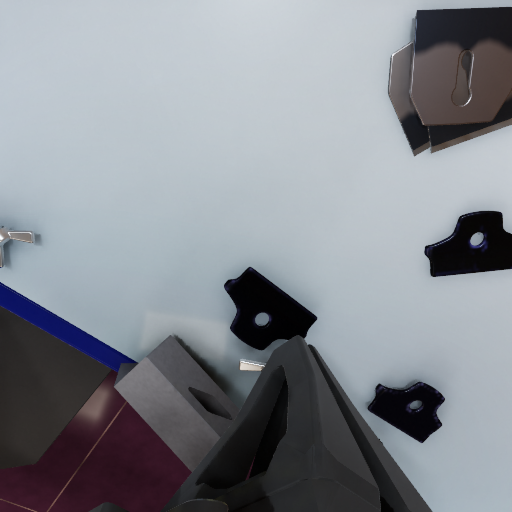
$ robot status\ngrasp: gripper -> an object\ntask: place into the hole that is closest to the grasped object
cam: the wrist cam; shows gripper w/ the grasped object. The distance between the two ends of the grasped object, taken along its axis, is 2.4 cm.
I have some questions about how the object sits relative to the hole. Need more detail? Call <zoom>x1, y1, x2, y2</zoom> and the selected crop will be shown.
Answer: <zoom>150, 330, 290, 470</zoom>
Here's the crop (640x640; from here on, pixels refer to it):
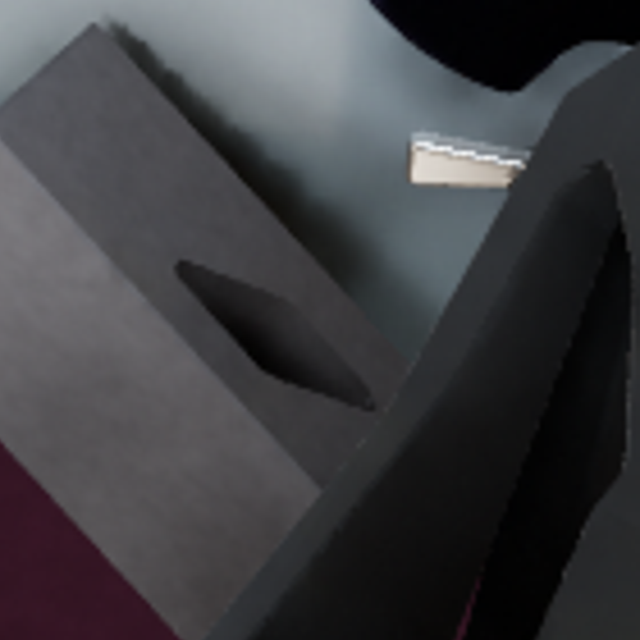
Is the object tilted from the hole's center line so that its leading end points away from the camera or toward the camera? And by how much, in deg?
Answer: Toward, 3°
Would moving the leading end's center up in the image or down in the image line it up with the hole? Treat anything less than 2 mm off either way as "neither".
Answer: Up
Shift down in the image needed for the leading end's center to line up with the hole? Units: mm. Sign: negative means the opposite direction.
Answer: -4
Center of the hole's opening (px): (277, 336)
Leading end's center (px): (483, 238)
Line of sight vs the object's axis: 55°
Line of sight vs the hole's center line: 46°
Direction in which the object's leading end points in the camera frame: [-0.68, 0.59, 0.42]
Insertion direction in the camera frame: [-0.65, 0.60, 0.47]
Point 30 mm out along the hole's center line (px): (477, 188)
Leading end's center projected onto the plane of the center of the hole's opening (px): (298, 372)
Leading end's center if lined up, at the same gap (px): (460, 200)
